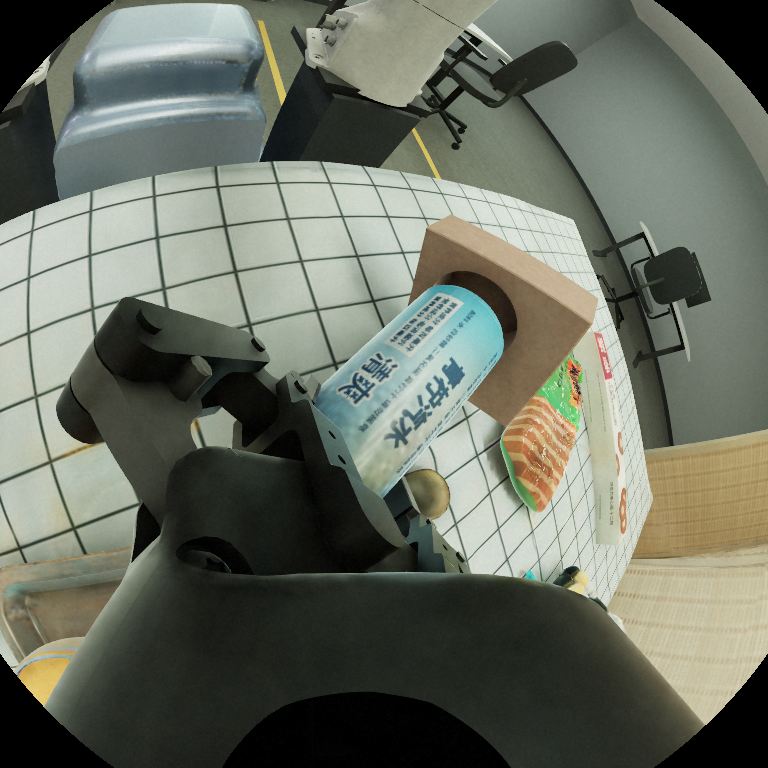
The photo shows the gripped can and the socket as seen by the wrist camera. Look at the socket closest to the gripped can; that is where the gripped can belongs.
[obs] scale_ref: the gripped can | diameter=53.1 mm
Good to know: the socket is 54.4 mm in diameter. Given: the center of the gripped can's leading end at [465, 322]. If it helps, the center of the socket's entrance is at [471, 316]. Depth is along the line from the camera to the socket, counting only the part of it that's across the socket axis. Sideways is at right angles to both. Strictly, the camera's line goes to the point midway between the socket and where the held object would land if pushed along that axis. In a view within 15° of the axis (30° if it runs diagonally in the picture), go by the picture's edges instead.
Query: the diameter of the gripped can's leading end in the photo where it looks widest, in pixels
89 px
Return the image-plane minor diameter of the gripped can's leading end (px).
54 px
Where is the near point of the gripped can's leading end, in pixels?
[484, 299]
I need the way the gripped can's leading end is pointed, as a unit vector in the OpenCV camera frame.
[0.66, -0.67, 0.33]
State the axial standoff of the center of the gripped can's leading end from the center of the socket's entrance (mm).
8 mm
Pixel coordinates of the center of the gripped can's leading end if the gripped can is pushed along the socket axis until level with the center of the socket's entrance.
[471, 315]
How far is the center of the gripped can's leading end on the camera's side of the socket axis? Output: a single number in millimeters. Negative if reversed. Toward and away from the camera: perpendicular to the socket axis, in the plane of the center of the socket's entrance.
1
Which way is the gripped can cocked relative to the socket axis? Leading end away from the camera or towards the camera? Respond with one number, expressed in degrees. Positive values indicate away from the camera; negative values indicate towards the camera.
-12
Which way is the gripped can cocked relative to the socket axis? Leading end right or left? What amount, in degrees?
right, 1 deg
